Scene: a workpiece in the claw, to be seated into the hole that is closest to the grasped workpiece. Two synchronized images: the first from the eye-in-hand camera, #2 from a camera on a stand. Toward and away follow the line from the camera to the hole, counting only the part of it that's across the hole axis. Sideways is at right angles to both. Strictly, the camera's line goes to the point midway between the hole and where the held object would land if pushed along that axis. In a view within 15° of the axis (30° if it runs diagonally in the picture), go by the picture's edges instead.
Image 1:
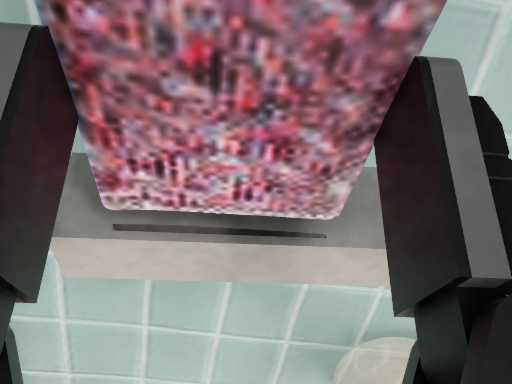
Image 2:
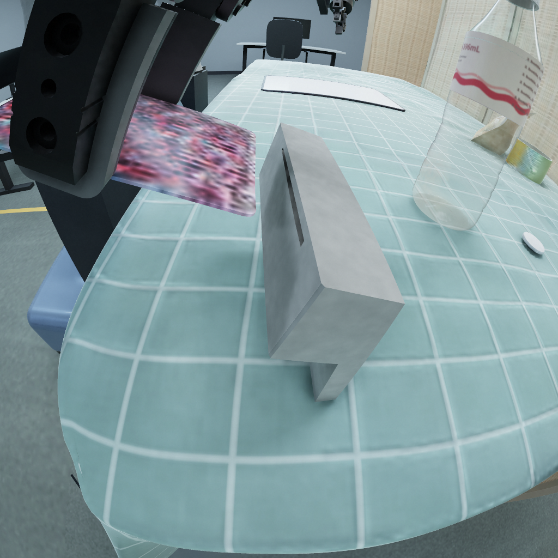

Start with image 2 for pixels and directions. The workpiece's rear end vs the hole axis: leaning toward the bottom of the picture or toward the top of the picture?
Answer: up

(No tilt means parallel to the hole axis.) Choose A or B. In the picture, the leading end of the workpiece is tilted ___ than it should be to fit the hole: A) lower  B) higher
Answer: A

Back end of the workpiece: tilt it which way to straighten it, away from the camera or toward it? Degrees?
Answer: Away from the camera, 2°

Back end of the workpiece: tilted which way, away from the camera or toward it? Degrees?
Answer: Toward the camera, 2°

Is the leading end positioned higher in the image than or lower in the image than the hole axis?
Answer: higher

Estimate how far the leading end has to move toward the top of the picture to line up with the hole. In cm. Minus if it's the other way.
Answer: -0.27

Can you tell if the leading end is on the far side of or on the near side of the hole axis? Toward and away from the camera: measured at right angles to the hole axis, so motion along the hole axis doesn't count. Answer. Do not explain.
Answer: near side
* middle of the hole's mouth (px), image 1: (220, 230)
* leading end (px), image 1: (223, 212)
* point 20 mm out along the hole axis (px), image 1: (223, 184)
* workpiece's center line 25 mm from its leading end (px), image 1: (227, 150)
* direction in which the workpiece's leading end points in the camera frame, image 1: [-0.09, 0.54, 0.84]
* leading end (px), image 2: (255, 165)
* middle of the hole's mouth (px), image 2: (289, 184)
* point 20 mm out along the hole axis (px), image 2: (227, 166)
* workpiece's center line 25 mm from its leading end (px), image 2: (175, 137)
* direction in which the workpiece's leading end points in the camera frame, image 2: [0.89, 0.26, 0.38]
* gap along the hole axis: 1.22 cm
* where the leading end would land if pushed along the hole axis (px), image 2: (292, 176)
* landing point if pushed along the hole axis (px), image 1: (221, 239)
